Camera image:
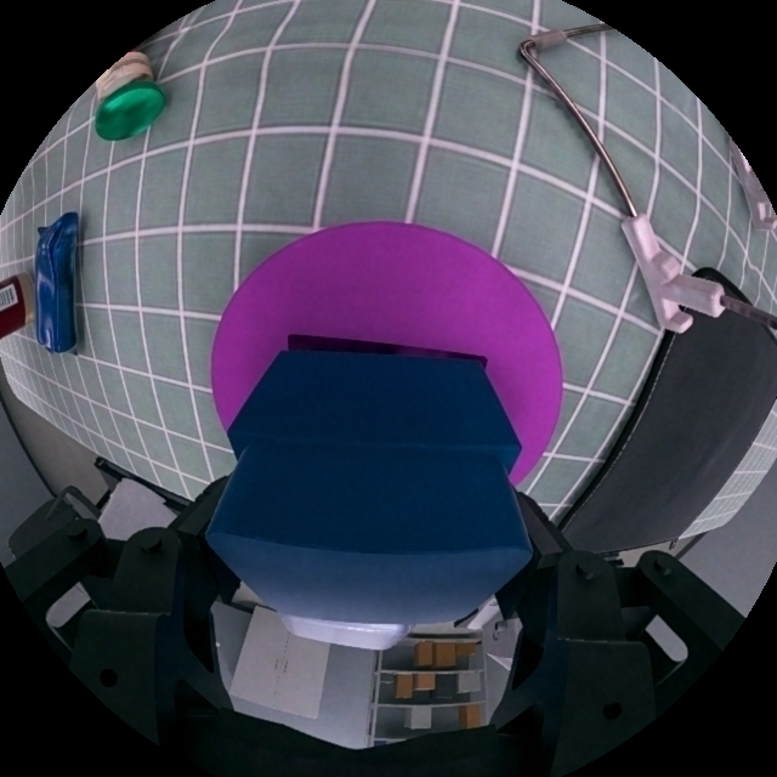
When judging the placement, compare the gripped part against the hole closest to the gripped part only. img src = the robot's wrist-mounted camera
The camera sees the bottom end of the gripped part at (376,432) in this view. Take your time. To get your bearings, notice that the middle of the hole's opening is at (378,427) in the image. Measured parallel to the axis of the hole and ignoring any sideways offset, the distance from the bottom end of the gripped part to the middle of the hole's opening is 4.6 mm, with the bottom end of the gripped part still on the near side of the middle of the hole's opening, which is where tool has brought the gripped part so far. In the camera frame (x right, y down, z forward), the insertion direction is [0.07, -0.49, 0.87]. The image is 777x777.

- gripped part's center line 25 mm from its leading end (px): (372,488)
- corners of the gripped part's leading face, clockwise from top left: (278,349), (481,360), (445,488), (302,480)
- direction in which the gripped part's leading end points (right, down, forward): [0.01, -0.55, 0.84]
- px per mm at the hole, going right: 2.7
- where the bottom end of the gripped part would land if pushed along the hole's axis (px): (377,425)
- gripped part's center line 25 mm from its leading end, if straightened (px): (367,484)

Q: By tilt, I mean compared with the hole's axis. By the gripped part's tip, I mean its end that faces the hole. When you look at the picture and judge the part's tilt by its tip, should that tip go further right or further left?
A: The tip should go further right.

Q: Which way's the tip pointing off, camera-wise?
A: Toward the camera.

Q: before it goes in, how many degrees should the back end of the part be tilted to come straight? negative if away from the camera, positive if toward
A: +3.5°

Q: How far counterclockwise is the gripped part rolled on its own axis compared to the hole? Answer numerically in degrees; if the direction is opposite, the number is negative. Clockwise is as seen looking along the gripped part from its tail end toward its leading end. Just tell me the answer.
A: 2.1

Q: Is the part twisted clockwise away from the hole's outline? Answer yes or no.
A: No

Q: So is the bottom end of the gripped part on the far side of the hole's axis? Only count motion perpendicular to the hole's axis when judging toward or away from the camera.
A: no

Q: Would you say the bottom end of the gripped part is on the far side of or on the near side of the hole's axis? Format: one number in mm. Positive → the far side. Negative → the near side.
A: -1
